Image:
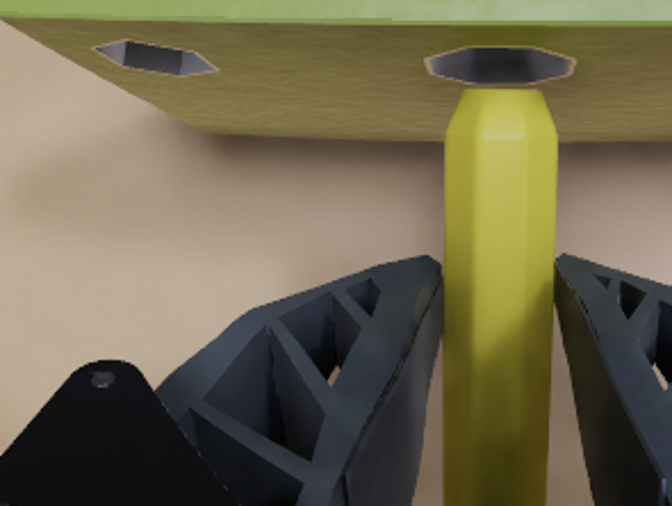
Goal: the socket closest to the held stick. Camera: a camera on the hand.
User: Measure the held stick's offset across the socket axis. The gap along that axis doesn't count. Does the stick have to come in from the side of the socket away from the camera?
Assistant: Yes
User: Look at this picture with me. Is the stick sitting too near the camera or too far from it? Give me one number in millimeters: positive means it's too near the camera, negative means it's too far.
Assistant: -2.1 mm
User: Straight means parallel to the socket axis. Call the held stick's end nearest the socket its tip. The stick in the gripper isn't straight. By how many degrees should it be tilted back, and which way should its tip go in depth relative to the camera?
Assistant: 12°, tip away from the camera
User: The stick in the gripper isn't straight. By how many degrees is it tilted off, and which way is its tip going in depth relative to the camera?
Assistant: 12°, tip toward the camera
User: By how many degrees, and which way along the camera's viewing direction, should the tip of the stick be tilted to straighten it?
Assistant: 12° away from the camera
